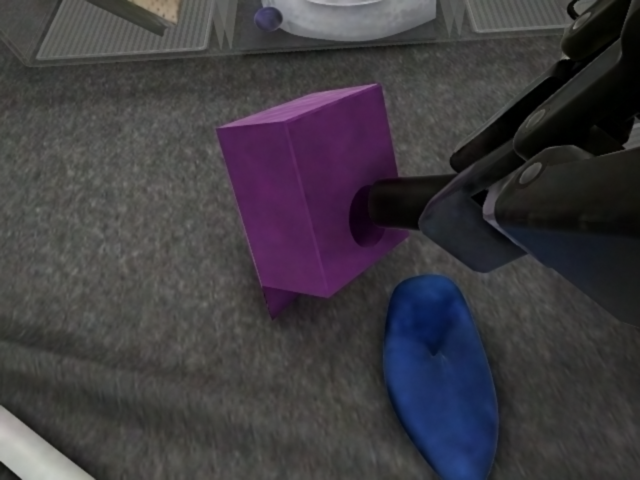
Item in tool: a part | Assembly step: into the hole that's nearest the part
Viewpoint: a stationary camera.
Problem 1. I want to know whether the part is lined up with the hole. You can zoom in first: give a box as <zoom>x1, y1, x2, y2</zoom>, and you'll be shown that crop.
<zoom>300, 150, 440, 290</zoom>
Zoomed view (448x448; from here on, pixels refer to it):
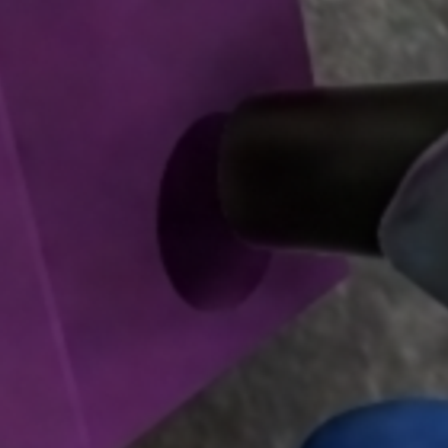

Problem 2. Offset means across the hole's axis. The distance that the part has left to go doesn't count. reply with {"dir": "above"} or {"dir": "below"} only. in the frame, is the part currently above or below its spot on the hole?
{"dir": "above"}

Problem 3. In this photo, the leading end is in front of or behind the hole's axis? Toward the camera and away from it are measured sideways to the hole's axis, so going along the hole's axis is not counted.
Behind

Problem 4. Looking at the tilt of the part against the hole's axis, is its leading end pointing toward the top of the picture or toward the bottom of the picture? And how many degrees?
1° down

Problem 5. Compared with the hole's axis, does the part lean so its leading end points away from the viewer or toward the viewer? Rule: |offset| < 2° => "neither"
Toward

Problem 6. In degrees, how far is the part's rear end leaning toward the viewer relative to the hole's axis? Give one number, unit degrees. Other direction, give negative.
-4
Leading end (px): (259, 169)
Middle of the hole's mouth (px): (220, 213)
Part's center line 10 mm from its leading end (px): (359, 170)
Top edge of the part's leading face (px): (262, 88)
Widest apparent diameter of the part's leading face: 160 px
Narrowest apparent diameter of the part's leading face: 86 px
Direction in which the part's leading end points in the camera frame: [-0.78, -0.05, 0.62]
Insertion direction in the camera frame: [-0.74, -0.07, 0.67]
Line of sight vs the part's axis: 58°
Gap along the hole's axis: 2.3 mm
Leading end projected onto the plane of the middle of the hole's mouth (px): (239, 168)
